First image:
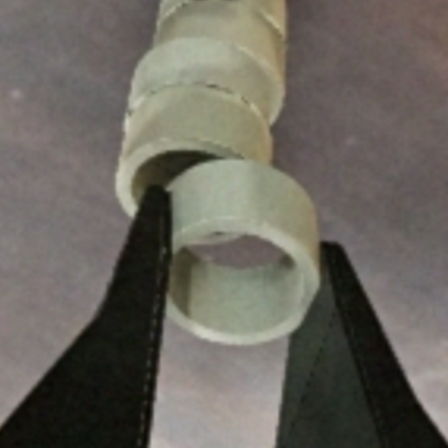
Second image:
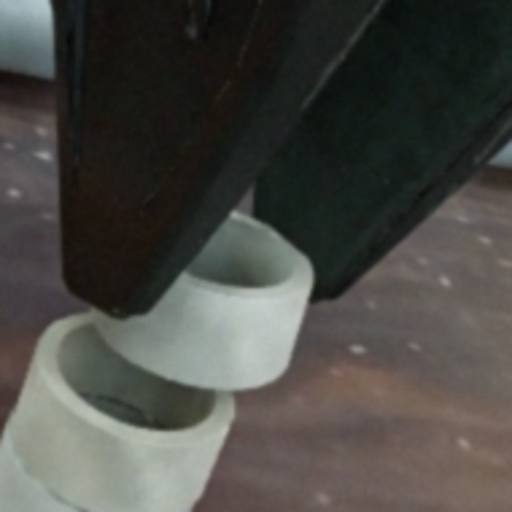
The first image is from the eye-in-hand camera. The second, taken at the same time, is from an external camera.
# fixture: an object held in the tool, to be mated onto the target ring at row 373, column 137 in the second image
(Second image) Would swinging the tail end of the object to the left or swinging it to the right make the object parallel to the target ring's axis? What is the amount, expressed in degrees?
4° right
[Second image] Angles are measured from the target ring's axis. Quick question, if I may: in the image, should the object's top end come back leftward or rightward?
It should come back 4° rightward.
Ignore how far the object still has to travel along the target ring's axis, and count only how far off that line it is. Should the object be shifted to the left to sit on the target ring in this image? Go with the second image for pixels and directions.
Yes
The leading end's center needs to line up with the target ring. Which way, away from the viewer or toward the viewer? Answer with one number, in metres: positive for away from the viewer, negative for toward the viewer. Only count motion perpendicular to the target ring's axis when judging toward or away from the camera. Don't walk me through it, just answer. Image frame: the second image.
-0.005
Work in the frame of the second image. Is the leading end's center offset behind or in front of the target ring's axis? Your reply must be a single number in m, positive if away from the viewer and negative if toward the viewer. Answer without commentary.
0.005
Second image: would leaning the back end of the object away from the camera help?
no
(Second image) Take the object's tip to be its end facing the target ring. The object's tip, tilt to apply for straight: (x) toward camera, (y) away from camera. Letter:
y
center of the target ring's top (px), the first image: [192, 194]
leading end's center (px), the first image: [236, 220]
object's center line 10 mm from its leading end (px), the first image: [234, 281]
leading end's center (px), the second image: [189, 333]
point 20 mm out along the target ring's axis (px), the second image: [198, 208]
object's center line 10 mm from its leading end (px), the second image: [213, 248]
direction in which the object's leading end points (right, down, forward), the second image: [-0.24, 0.93, 0.28]
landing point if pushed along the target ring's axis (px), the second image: [179, 360]
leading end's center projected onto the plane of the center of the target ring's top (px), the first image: [237, 199]
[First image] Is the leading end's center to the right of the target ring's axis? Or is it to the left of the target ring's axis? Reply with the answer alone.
right
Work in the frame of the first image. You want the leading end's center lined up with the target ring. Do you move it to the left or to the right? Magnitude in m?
0.006 m left
